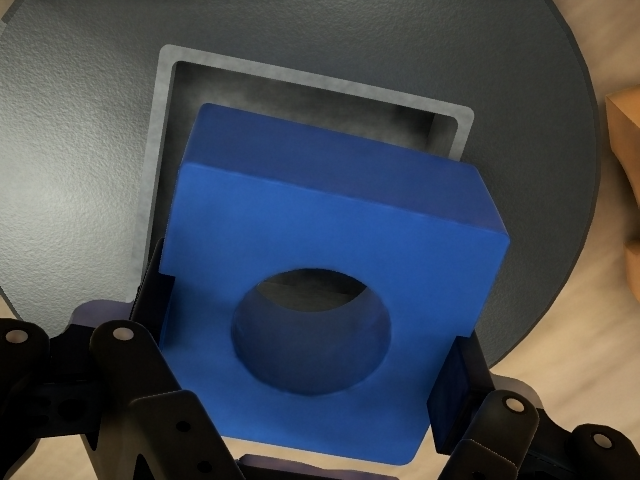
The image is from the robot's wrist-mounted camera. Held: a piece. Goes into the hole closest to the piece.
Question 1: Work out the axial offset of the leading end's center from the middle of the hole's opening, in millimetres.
5 mm
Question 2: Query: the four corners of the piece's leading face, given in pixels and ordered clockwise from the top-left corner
[200, 98], [482, 164], [398, 380], [157, 334]
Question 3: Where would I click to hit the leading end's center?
[310, 254]
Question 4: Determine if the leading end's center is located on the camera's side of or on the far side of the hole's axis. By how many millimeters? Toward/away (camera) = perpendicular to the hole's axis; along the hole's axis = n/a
far side, 10 mm
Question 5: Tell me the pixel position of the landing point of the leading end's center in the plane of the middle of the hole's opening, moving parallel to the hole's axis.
[309, 246]
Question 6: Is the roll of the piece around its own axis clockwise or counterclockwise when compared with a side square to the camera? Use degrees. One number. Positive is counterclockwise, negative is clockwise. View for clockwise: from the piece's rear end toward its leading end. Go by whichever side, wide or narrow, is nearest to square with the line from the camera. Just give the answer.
-14
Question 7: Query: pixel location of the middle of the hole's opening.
[290, 216]
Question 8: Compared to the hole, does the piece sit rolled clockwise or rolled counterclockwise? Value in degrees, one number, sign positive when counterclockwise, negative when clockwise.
-1
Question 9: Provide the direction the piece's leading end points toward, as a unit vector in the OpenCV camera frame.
[-0.01, -0.50, 0.87]
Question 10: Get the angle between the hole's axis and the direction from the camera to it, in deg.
30°
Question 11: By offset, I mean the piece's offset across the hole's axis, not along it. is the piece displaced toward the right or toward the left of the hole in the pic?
toward the right
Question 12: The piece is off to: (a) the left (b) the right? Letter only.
b
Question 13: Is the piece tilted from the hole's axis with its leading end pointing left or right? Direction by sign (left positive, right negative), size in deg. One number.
-3
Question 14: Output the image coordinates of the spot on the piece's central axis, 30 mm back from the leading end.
[310, 316]
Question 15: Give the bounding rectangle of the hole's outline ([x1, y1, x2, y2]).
[136, 57, 462, 341]
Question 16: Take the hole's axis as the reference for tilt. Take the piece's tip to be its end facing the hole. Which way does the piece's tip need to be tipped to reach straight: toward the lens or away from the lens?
Toward the lens, by 2°.
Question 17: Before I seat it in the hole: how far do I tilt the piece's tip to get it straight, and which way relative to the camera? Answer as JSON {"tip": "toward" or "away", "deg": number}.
{"tip": "toward", "deg": 2}
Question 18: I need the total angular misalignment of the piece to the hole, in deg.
3°
